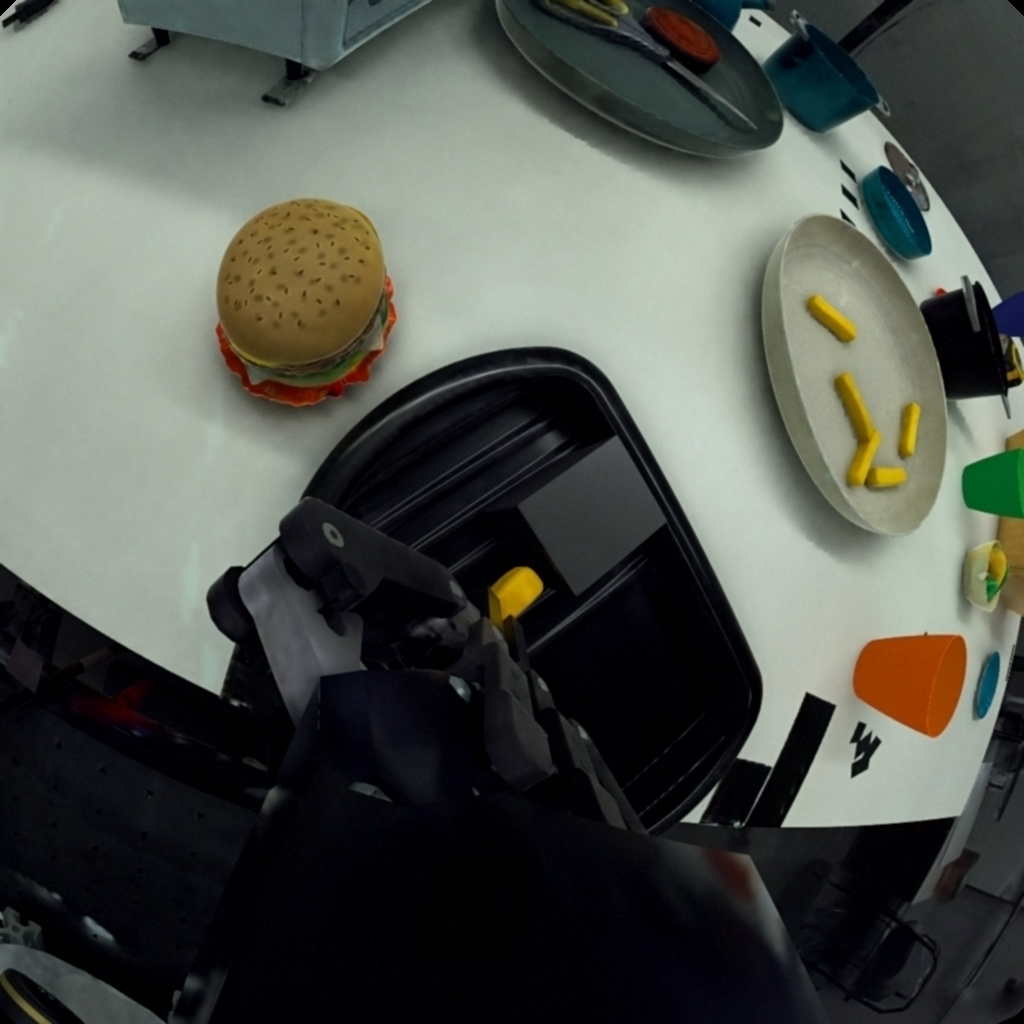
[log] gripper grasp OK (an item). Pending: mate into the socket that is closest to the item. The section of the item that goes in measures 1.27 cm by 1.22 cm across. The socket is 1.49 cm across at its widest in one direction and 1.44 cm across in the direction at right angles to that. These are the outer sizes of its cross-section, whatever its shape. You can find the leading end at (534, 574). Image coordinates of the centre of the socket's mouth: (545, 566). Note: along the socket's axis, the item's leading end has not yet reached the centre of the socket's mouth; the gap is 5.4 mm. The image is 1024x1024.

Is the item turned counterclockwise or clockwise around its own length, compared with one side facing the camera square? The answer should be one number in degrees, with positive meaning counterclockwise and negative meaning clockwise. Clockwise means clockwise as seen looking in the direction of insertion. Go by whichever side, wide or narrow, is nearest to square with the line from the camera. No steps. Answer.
-17
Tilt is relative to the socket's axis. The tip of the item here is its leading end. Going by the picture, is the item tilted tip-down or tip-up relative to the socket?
tip-up
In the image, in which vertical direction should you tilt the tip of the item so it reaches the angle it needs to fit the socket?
Down
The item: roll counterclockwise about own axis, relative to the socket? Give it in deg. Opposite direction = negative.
0
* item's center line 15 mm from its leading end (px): (504, 601)
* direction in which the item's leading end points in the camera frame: [0.72, -0.63, 0.30]
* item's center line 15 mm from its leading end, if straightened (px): (502, 598)
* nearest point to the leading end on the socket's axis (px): (534, 574)
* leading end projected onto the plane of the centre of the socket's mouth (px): (545, 565)
